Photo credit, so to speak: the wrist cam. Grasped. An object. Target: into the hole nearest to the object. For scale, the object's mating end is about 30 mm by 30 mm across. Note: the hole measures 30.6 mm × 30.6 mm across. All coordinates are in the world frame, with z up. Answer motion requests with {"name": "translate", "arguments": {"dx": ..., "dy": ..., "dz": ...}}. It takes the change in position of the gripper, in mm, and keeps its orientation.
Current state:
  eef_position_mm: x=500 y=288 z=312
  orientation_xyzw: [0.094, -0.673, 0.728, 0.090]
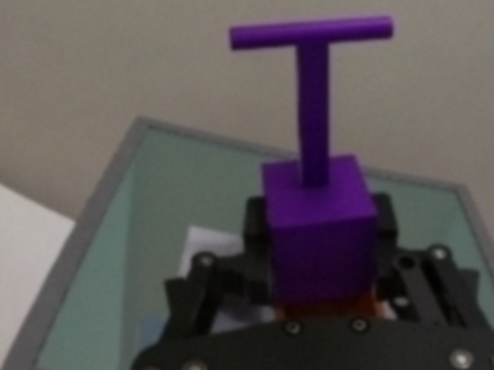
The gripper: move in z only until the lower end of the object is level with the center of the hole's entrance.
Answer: {"name": "translate", "arguments": {"dx": 0, "dy": 0, "dz": -7}}
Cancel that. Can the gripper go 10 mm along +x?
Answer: {"name": "translate", "arguments": {"dx": 10, "dy": 0, "dz": 0}}
